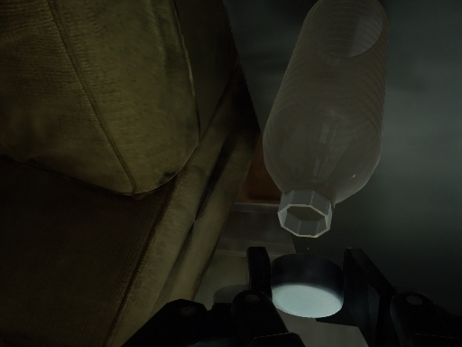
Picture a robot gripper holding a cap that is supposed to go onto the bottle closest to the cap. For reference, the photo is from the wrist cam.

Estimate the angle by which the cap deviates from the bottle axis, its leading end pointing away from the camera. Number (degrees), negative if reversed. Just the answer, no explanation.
-3
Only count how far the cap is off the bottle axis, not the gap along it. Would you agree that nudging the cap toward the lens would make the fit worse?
Yes
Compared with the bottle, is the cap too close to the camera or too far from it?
Too close
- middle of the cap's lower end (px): [306, 272]
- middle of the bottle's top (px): [303, 221]
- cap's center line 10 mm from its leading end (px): [303, 295]
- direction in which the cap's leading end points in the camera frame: [0.21, -0.74, 0.64]
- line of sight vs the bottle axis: 52 degrees
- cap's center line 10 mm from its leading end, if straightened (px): [302, 294]
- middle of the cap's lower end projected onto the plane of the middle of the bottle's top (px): [315, 220]
